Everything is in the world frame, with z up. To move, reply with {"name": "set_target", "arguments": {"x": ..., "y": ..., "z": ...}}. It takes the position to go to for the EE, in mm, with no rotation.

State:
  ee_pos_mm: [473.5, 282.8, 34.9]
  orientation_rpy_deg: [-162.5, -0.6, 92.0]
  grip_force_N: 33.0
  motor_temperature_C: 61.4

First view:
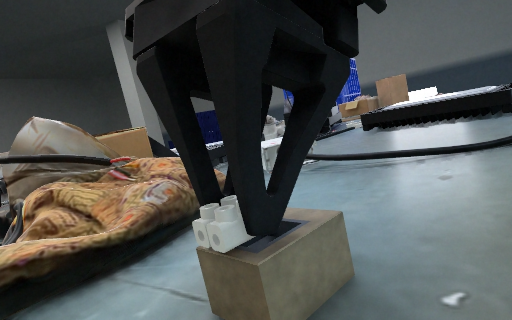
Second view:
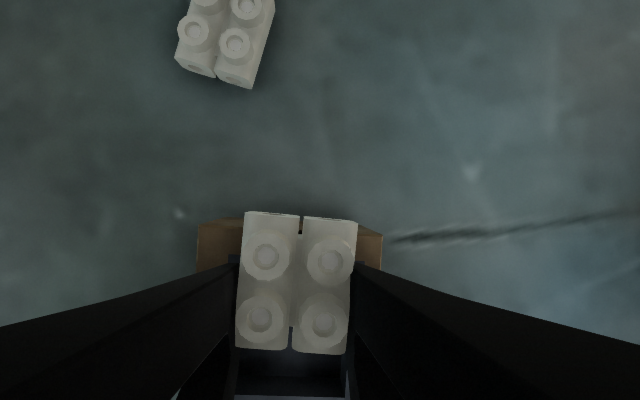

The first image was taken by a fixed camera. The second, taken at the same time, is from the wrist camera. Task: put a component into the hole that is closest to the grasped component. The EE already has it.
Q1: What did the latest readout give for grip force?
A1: 33.0 N
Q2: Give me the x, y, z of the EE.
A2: [473.5, 282.8, 34.9]
